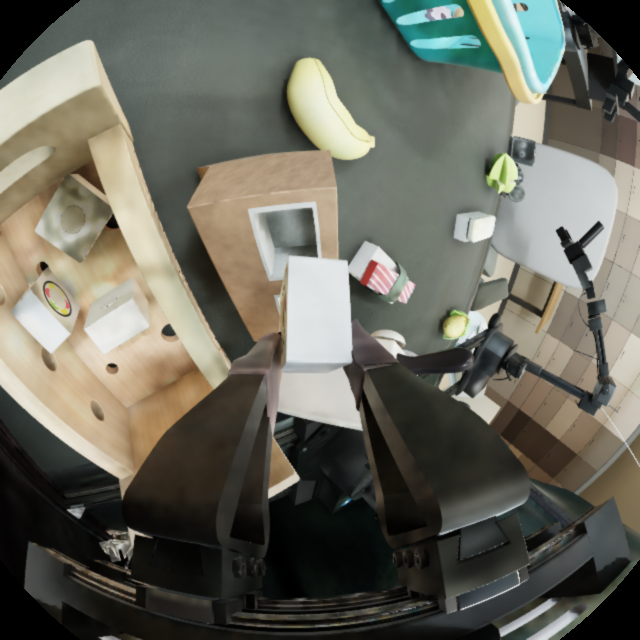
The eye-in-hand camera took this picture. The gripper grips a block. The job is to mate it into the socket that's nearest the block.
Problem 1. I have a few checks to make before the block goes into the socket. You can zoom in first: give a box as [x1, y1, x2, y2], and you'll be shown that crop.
[120, 100, 380, 360]
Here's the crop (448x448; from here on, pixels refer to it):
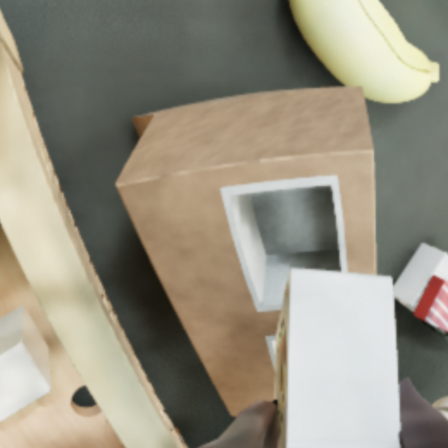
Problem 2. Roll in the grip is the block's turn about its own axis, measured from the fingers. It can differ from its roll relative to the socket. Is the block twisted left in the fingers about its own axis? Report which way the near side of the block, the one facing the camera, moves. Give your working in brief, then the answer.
Across its leading end, its midline runs from (282, 303) to (369, 309)
Square in the fingers, that would run from (282, 306) to (371, 306)
So it's rolled about 10° right
So: no
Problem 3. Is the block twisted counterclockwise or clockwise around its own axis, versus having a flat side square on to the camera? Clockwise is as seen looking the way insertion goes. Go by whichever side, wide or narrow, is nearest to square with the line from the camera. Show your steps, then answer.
Across its leading end, its midline runs from (282, 303) to (369, 309)
Square to the camera, that would run from (282, 306) to (371, 306)
So it's rolled about 10° clockwise
So: clockwise
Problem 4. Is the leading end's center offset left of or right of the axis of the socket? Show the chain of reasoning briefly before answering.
Leading end at (326, 306), socket at (291, 252)
Gap along the axis ≈ 19.4 mm
Pushed straight in, it lands at (325, 251)
Its miss has a component of 34.4 px right
Scale that way ≈ 3.77 px/mm
Offset = 34.4 / 3.77 = 9.1 mm
So: right
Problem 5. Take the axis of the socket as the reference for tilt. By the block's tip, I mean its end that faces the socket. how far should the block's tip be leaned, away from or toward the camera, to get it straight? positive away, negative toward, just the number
+16°
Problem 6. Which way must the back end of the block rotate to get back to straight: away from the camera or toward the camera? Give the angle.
Toward the camera, 16°
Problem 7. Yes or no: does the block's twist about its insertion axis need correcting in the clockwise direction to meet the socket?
No
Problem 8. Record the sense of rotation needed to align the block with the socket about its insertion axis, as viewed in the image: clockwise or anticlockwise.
anticlockwise
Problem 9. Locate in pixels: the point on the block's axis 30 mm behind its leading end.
(327, 431)
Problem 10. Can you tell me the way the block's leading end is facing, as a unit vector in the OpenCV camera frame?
[-0.02, -0.96, 0.28]
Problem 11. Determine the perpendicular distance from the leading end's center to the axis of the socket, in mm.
9.1 mm
